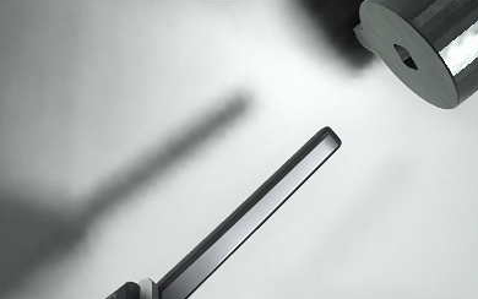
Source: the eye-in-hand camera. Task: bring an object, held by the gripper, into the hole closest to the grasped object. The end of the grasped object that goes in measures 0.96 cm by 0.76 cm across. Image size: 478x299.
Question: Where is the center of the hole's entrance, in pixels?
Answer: [405, 57]
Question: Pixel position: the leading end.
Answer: [334, 133]
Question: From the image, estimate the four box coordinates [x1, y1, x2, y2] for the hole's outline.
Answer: [393, 44, 417, 70]
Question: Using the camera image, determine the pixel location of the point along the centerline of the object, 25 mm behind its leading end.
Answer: [286, 180]
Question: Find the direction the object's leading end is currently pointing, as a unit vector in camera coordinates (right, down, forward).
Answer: [0.72, -0.69, 0.03]
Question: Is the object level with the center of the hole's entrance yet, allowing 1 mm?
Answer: No
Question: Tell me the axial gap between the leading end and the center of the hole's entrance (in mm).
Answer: 38 mm
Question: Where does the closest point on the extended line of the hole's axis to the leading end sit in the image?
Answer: [324, 123]
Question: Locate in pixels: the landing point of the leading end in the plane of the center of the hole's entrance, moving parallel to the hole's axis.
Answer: [417, 66]
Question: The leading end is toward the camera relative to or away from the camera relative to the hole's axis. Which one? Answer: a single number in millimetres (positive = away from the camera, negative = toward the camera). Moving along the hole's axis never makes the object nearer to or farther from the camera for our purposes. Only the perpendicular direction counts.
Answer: -3
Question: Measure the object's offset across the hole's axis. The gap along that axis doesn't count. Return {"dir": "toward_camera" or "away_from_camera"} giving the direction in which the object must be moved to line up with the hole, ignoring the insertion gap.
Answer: {"dir": "away_from_camera"}
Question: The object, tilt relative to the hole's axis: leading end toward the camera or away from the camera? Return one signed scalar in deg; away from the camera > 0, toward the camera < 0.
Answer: 9
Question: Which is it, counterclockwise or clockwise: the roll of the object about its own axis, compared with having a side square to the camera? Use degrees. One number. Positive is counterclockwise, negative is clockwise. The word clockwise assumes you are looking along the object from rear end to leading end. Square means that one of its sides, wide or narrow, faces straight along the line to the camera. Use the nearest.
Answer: -20
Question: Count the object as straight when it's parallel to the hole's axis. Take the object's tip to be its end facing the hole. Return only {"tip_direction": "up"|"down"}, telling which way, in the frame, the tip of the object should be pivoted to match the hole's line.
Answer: {"tip_direction": "down"}
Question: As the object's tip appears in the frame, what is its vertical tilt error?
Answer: Tip tilted up
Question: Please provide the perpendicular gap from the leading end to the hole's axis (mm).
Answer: 6 mm
